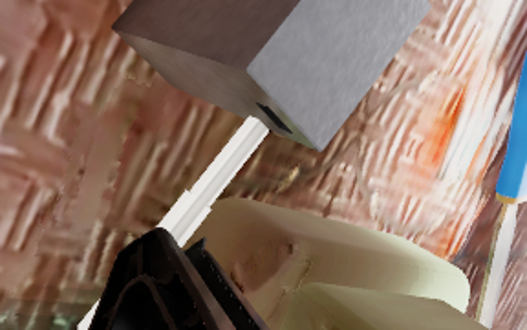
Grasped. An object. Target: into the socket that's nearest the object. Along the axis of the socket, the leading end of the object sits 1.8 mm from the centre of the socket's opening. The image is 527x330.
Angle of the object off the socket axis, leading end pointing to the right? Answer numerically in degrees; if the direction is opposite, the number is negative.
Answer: 0
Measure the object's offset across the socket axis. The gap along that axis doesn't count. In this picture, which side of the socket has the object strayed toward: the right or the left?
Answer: It has strayed toward the left.
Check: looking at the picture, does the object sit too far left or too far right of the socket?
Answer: Too far left
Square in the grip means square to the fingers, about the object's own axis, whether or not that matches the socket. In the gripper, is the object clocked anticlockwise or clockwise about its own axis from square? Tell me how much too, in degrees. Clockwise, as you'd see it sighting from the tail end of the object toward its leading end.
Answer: Unclear from this view: somewhere between 16° clockwise and 12° anticlockwise. I'd look again from closer, or from another side.
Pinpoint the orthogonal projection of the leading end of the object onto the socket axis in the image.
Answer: [269, 124]
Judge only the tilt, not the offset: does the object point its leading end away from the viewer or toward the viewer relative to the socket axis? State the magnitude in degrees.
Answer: 1° toward
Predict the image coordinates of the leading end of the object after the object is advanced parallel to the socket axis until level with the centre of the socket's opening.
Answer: [264, 116]
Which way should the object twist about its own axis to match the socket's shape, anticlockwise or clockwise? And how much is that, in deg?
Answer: Can't tell exactly from this view: somewhere between 14° clockwise and 14° anticlockwise. A closer look or another angle would help.
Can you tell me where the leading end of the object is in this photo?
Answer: [260, 122]
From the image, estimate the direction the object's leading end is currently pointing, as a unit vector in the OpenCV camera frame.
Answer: [0.62, -0.78, 0.10]
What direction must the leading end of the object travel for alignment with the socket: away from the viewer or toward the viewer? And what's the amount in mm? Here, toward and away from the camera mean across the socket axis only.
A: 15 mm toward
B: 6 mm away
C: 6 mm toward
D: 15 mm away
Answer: C
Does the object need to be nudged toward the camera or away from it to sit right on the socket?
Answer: Toward it
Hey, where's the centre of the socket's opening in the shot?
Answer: [274, 118]
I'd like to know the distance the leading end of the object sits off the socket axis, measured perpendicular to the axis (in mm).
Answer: 6
